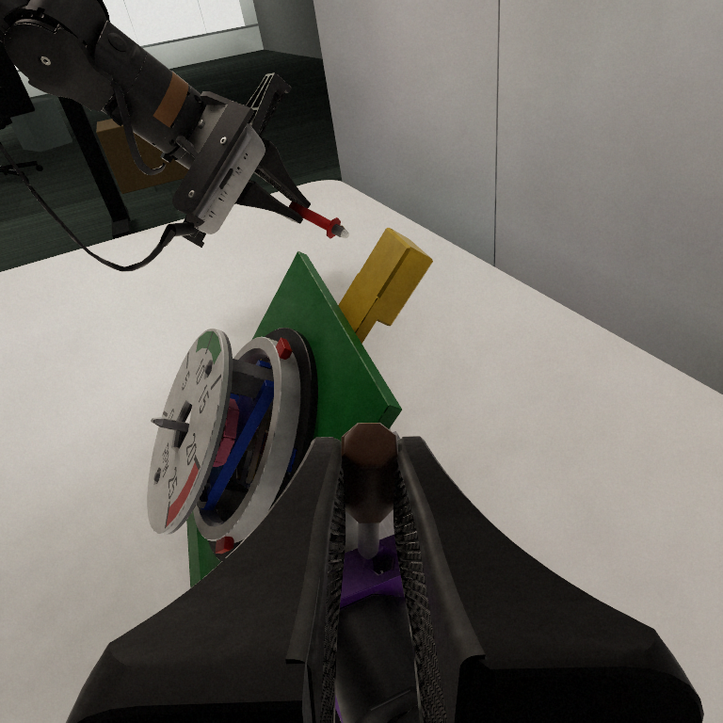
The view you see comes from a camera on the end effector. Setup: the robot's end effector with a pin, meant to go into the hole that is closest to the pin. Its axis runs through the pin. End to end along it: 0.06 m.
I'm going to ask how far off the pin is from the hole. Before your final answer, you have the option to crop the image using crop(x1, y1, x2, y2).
crop(330, 470, 440, 580)
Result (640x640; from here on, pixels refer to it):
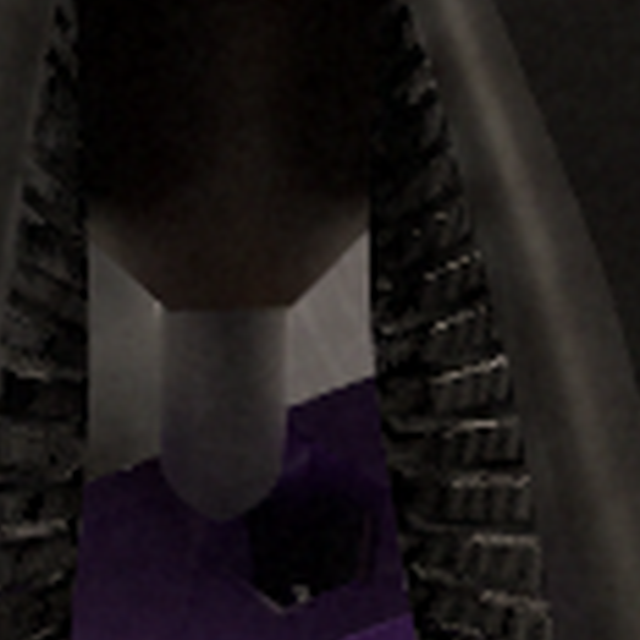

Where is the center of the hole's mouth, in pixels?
(293, 527)

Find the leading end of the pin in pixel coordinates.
(221, 502)

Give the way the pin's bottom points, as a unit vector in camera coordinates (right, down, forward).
[0.00, 0.67, 0.74]

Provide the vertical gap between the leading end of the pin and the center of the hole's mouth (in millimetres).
2.4

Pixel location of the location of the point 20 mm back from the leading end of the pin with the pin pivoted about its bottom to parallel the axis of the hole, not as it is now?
(163, 256)

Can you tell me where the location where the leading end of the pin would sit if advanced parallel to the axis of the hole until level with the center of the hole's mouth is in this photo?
(227, 528)

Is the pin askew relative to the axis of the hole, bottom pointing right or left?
left

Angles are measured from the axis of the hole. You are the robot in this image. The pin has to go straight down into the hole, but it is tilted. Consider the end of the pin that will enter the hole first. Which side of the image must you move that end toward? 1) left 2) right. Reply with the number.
2

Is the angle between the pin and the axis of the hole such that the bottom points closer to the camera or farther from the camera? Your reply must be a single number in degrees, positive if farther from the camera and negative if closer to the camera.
13

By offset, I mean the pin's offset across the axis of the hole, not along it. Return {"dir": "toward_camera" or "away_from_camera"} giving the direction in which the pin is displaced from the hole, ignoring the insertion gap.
{"dir": "away_from_camera"}

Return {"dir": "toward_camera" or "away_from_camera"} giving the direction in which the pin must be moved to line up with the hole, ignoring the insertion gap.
{"dir": "toward_camera"}

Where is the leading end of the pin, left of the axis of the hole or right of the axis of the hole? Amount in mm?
3.3 mm left

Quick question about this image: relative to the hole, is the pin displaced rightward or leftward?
It's displaced leftward.
